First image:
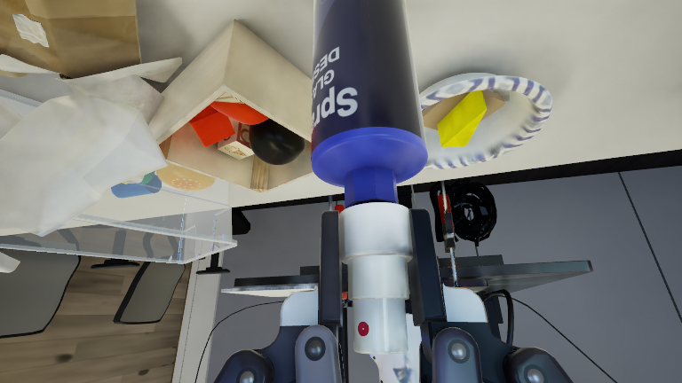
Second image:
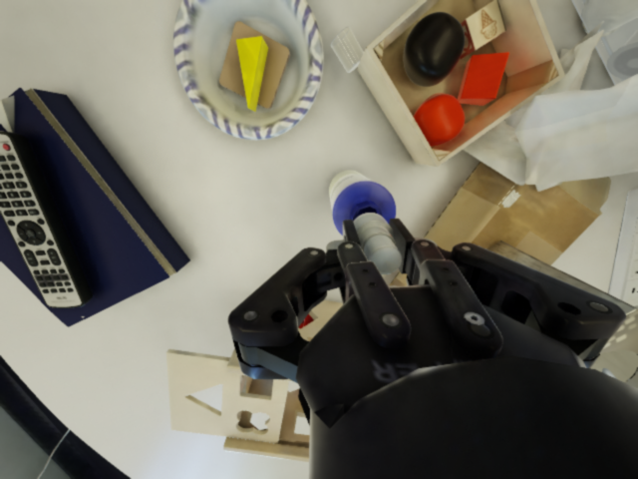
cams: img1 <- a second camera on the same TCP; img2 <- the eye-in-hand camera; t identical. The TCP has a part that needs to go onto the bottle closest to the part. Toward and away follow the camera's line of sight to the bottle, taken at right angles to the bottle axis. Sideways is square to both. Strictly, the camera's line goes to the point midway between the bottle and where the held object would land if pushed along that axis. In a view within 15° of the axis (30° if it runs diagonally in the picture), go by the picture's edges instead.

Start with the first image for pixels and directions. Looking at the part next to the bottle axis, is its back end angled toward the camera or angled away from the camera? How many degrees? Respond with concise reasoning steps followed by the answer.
If it were straight, the part would be seen about 72° from end-on
It's seen about 71° from end-on
Its back end leans 72 - 71 = 1° toward the camera, so its leading end points away from the camera
Answer: Toward, 1 degree

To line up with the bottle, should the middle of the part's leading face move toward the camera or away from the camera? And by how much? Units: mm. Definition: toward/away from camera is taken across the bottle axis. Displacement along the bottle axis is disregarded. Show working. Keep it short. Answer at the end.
The first image: leading end at (374,214), bottle at (372,207)
The second image: leading end at (368,231), bottle at (368,219)
Let g be the gap along the axis, d the offset away from the first image's camera, and s the offset to the right in the first image
s ≈ 0.7 mm
In the first image it looks 2.7 mm out along the axis: 0.94 g + 0.33 d = 2.7
In the second image it looks 7.2 mm out along the axis: 0.32 g - 0.84 d - 0.44 s = 7.2
Solving: g = 5.3 mm, d = -6.9 mm
Answer: Away, 6.9 mm
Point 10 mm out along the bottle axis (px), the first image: (373,231)
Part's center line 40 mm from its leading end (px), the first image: (381,328)
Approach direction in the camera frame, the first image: [-0.02, -0.92, 0.38]
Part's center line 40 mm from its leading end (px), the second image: (381,254)
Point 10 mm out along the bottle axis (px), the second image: (370,223)
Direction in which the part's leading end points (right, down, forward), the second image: [0.01, -0.36, 0.93]
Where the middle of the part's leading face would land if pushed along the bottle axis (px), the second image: (367,228)
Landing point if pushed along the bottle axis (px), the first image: (373,201)
